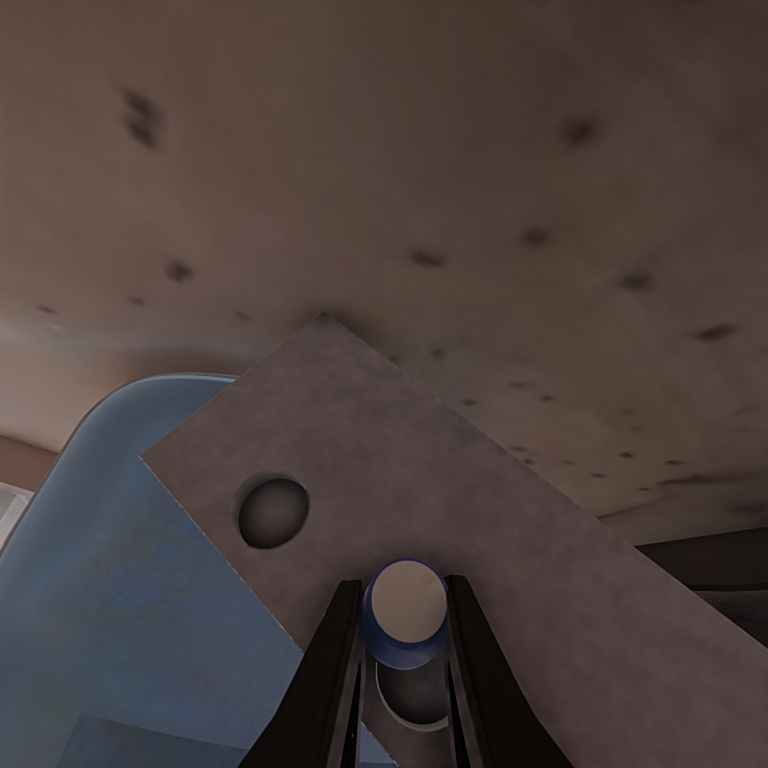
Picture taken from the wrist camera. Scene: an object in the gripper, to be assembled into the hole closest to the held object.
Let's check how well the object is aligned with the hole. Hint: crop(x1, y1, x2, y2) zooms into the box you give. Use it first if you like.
crop(210, 408, 570, 768)
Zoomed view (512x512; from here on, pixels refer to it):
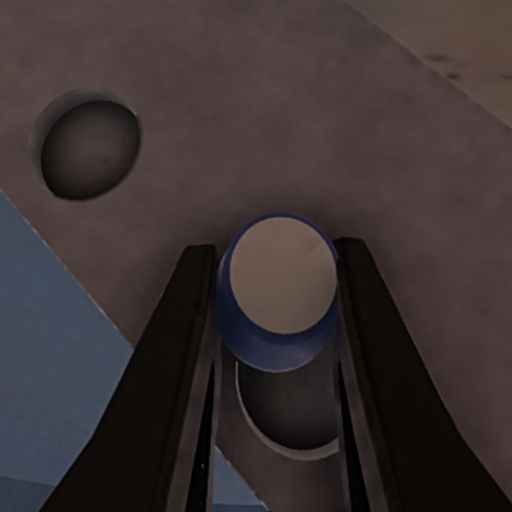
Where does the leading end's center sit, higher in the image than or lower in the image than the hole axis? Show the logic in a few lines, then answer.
Leading end at (273, 298), hole at (303, 374)
Gap along the axis ≈ 16.6 mm
Pushed straight in, it lands at (270, 301)
Its miss has a component of 72.2 px toward the top of the picture
Scale that way ≈ 6.58 px/mm
Offset = 72.2 / 6.58 = 11.0 mm
Final answer: Higher
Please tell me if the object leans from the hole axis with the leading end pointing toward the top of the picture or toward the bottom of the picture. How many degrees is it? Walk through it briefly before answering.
Leading end at (273, 298)
10 mm back along its center line: (279, 282)
If it were straight, that would be at (275, 295)
The difference has a component of 13.6 px toward the top of the picture
At about 7.75 px/mm, that's 13.6 / 7.75 = 1.8 mm
Its rear end leans asin(1.8 / 10) = 10° that way, so its leading end points toward the bottom of the picture
Final answer: 10 degrees down
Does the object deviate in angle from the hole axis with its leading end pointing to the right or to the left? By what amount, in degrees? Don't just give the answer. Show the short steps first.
Leading end at (273, 298)
10 mm back along its center line: (279, 282)
If it were straight, that would be at (275, 295)
The difference has a component of 4.2 px to the right
At about 6.85 px/mm, that's 4.2 / 6.85 = 0.6 mm
Its rear end leans asin(0.6 / 10) = 3° that way, so its leading end points to the left
Final answer: 3 degrees left
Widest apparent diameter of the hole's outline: 163 px
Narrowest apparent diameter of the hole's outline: 135 px
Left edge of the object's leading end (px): (211, 297)
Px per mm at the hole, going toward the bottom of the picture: 6.9
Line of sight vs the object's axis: 13 degrees
